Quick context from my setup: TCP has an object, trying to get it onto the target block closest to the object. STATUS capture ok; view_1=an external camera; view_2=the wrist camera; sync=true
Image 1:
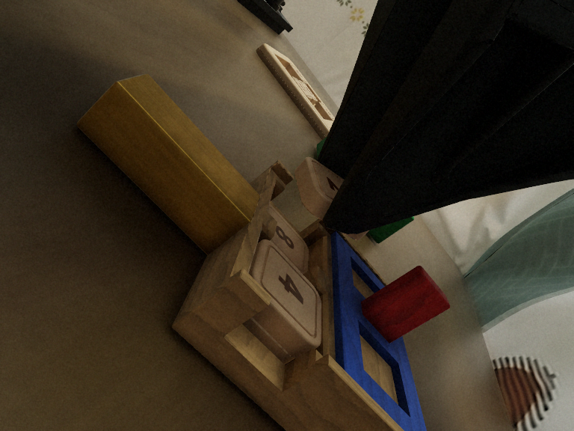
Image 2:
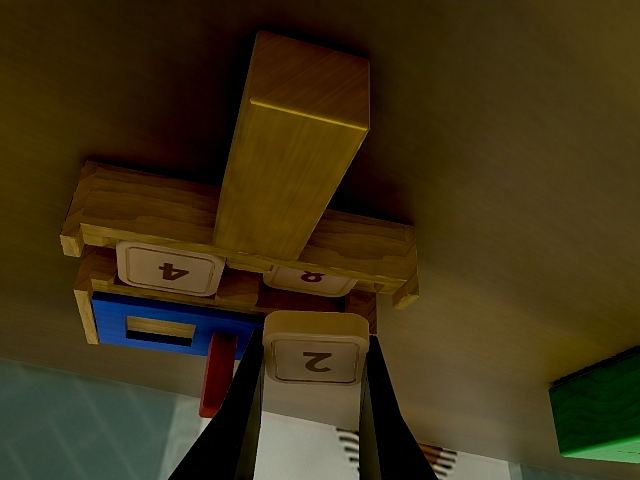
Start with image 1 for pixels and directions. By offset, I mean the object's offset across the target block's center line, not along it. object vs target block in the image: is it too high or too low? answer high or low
high
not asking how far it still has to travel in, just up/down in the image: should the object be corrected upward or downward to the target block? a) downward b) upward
a
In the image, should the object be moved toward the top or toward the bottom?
Bottom
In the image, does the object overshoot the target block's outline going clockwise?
No.
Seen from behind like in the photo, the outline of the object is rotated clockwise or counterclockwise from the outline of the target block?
counterclockwise
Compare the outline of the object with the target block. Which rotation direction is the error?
Counterclockwise
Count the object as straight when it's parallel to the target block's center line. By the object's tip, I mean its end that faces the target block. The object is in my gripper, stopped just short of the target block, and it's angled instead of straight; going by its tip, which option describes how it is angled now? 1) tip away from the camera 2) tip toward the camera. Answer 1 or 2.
1
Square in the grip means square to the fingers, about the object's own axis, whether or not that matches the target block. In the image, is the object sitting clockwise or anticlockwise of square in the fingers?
anticlockwise
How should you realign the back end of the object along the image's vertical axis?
Tilt it down
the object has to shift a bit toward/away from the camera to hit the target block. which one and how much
toward, 1.5 mm
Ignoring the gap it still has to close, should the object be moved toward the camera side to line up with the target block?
Yes
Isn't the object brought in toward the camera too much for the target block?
No
